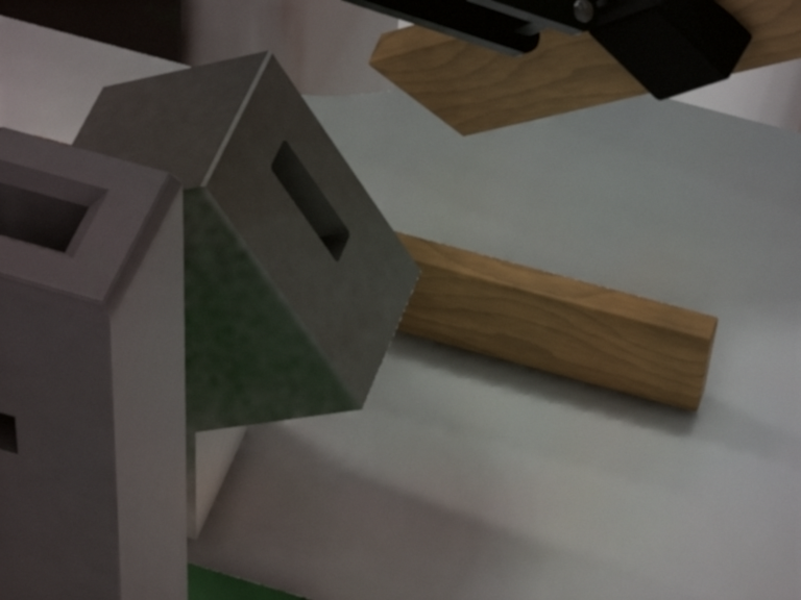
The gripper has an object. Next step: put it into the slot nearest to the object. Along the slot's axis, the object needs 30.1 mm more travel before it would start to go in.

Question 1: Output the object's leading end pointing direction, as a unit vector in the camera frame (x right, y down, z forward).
[-0.59, 0.10, 0.80]
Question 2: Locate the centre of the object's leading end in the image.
[422, 85]
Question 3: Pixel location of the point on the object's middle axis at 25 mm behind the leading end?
[509, 63]
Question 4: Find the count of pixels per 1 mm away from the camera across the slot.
3.1
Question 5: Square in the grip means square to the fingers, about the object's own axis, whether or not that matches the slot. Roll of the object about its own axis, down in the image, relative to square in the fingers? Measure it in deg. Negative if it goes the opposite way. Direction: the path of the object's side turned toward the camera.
+9
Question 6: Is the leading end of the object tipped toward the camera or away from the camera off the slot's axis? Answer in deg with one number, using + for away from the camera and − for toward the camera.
+20
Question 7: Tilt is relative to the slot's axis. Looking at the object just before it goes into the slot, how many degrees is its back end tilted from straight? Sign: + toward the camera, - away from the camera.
+20°
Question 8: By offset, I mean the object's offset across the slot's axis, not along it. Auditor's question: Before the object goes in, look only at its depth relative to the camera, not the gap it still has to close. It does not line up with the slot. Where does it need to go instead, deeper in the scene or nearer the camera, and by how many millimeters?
Deeper in the scene, 2.7 mm
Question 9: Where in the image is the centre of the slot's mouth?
[311, 201]
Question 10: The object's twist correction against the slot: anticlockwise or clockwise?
The twist correction is clockwise.
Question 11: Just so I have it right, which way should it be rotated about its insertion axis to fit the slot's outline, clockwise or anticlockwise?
Clockwise
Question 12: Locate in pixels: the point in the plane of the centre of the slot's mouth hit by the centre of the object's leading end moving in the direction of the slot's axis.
[285, 113]
